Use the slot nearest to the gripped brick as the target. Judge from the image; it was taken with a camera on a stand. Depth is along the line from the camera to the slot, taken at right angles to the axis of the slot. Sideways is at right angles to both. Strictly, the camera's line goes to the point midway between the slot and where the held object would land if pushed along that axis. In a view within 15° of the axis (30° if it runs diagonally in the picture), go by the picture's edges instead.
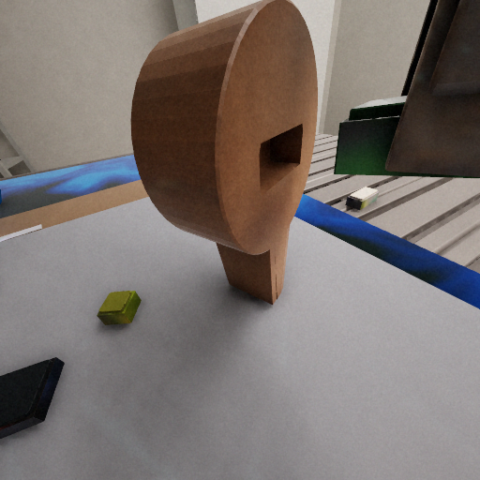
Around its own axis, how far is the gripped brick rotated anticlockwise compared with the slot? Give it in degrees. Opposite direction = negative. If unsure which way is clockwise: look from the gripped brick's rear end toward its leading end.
-2.0
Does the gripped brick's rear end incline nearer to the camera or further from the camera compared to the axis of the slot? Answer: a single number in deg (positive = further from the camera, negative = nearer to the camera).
-1.6
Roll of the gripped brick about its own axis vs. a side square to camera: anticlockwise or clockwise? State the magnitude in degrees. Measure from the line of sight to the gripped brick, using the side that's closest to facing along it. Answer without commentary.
7.4° anticlockwise
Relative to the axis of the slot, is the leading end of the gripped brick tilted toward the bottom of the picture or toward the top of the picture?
down
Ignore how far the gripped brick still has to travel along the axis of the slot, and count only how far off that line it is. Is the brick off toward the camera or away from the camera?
toward the camera
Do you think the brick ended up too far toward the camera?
Yes
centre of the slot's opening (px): (284, 156)
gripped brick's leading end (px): (352, 132)
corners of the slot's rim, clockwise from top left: (258, 144), (303, 122), (300, 163), (260, 196)
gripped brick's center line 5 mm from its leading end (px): (375, 130)
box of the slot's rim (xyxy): [258, 122, 303, 196]
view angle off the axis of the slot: 67.8°
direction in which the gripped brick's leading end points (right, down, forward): [-0.81, -0.21, 0.54]
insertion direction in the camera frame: [-0.83, -0.27, 0.49]
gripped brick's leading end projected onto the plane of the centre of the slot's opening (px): (274, 132)
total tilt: 4.5°
